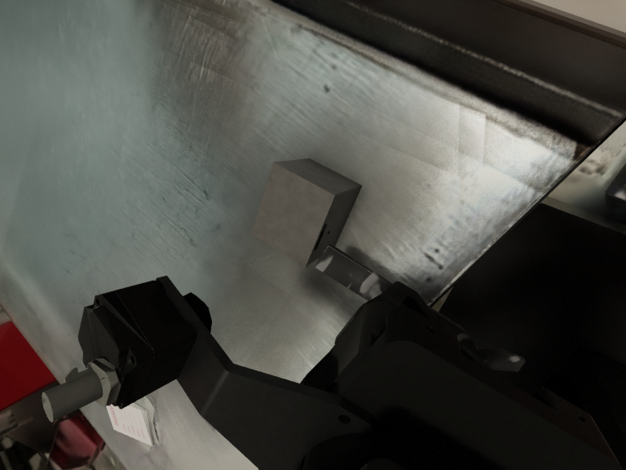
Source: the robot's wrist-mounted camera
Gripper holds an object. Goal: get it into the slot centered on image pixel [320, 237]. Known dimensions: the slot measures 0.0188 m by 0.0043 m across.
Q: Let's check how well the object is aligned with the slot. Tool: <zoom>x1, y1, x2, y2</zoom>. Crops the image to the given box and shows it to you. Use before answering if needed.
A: <zoom>280, 200, 390, 310</zoom>
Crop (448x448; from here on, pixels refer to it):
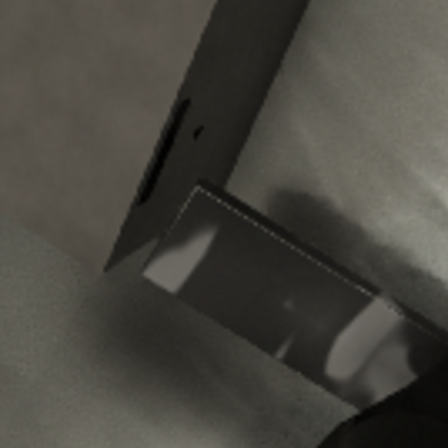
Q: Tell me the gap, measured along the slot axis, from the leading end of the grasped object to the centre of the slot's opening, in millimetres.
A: 7.6 mm
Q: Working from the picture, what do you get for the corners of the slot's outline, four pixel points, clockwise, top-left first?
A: [180, 102], [192, 96], [148, 199], [136, 207]
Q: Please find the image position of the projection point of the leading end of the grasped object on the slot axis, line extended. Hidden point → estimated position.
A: [206, 177]
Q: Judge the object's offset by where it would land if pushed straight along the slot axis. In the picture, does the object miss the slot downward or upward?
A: It misses downward in the picture.
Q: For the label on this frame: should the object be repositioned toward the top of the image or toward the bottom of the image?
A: Top
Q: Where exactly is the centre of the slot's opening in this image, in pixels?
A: [164, 152]
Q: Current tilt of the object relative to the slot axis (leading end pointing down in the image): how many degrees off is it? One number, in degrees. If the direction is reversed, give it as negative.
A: -1
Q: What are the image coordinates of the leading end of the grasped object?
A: [169, 224]
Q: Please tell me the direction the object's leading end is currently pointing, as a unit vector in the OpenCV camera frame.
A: [-0.85, -0.53, 0.05]
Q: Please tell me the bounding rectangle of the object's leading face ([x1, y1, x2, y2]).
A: [137, 173, 201, 275]
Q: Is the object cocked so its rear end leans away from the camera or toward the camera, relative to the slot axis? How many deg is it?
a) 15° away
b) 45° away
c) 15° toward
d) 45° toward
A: a
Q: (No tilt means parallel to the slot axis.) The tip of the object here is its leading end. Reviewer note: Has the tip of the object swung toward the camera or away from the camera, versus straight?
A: The tip has swung 15° toward the camera.
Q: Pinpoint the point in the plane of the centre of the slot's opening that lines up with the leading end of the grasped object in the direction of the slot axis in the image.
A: [125, 198]
